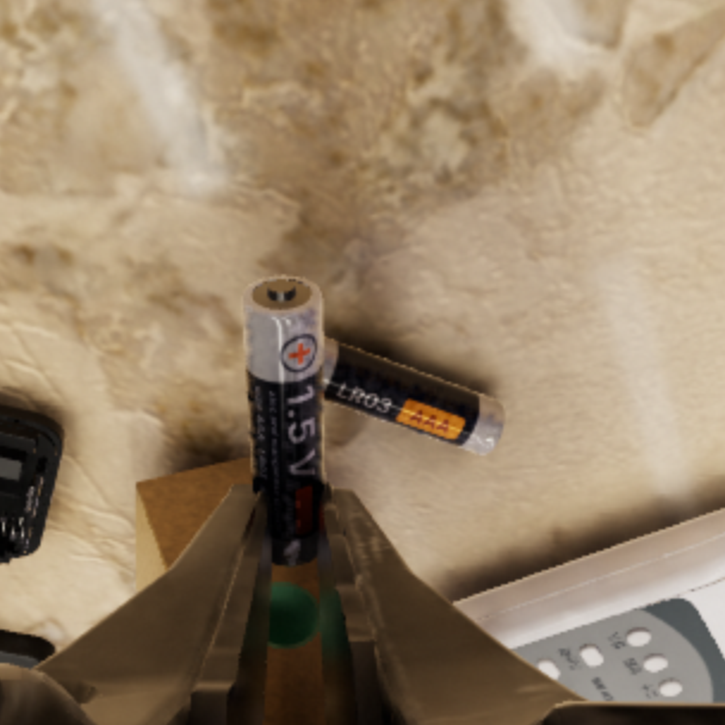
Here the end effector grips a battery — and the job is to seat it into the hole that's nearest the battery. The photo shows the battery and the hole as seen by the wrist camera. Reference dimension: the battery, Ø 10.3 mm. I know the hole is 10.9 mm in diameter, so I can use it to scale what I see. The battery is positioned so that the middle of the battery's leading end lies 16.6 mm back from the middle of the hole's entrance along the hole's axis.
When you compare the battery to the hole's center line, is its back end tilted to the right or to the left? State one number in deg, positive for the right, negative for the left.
-7

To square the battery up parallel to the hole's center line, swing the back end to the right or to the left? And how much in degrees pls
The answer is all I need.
right, 7 degrees

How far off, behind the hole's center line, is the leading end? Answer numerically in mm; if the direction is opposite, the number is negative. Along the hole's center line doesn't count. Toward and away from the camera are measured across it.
+0.5

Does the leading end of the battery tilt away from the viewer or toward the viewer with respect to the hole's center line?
toward
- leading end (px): (290, 542)
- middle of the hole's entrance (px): (283, 614)
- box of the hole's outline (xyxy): [248, 585, 317, 645]
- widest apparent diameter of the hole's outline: 69 px
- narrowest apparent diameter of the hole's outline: 59 px
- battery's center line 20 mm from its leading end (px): (287, 436)
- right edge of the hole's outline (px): (317, 619)
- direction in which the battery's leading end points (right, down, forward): [0.02, 0.87, 0.50]
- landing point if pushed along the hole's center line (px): (281, 611)
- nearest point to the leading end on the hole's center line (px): (292, 545)
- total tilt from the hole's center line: 8 degrees
